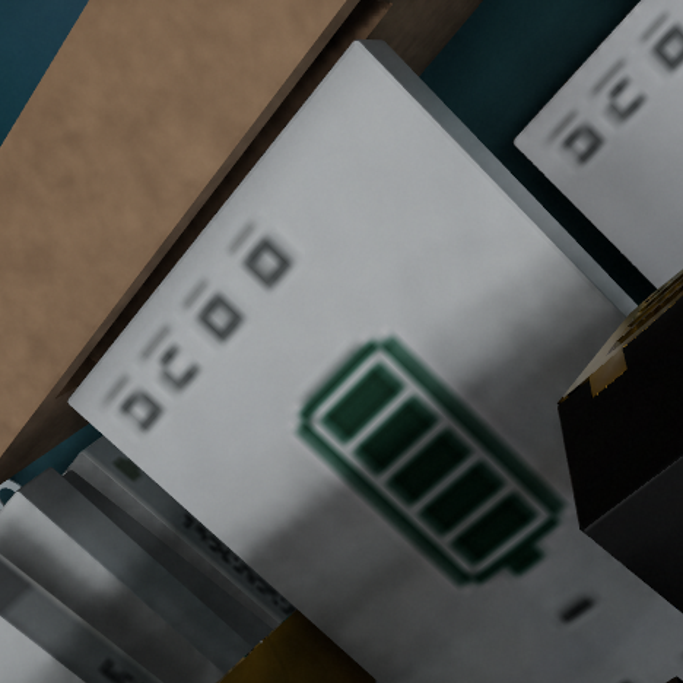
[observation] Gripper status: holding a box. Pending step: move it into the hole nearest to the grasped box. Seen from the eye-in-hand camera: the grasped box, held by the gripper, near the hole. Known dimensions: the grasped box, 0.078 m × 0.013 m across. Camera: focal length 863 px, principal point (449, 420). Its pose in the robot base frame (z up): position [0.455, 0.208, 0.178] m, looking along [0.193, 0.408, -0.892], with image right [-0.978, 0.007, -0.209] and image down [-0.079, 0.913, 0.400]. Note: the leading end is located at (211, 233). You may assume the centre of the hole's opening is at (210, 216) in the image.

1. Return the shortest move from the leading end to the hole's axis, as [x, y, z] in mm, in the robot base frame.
[-2.5, -2.6, 3.1]
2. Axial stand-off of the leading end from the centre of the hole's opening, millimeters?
0.8 mm
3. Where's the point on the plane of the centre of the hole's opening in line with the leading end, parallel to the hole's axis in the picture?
(207, 229)
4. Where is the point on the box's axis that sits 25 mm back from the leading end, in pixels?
(327, 345)
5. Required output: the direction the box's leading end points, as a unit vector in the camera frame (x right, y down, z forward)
[-0.71, -0.69, -0.14]
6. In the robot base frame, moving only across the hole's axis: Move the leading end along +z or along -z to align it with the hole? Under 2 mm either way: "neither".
+z
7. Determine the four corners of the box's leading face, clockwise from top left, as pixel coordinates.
(355, 35), (381, 37), (106, 376), (64, 402)
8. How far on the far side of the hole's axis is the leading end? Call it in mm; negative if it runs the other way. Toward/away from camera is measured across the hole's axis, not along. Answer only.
4.4
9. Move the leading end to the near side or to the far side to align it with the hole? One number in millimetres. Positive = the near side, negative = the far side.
4.4
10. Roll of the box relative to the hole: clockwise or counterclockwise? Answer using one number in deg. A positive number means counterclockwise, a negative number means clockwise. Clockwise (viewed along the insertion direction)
0
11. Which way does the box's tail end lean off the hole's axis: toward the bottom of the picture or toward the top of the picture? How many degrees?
0°
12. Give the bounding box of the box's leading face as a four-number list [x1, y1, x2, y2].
[64, 35, 381, 402]
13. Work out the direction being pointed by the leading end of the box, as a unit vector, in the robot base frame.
[0.72, -0.69, 0.00]
